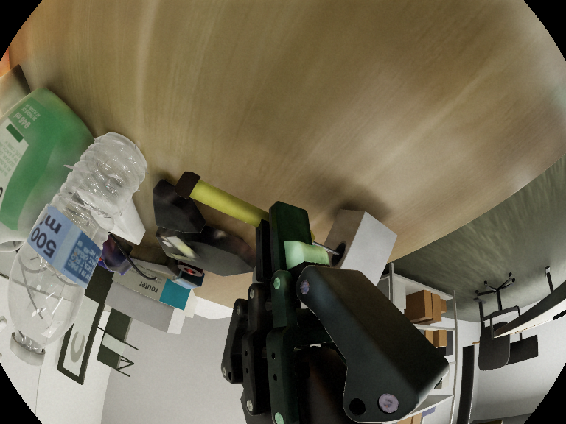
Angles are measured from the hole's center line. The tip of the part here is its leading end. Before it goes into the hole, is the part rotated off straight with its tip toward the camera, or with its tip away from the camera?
It's rotated with its tip away from the camera.
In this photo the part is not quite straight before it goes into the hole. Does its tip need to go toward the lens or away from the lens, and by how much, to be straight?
Toward the lens, 3°
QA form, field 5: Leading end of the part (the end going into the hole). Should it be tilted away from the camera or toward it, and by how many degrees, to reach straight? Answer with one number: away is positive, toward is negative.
-3°
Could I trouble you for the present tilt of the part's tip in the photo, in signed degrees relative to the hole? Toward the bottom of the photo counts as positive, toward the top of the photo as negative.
-2°
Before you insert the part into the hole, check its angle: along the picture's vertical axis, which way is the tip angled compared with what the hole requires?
Up
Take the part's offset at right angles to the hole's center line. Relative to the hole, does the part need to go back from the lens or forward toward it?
Back from the lens, 3 mm.
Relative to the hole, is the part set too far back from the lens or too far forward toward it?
Too far forward toward the lens, 3 mm.
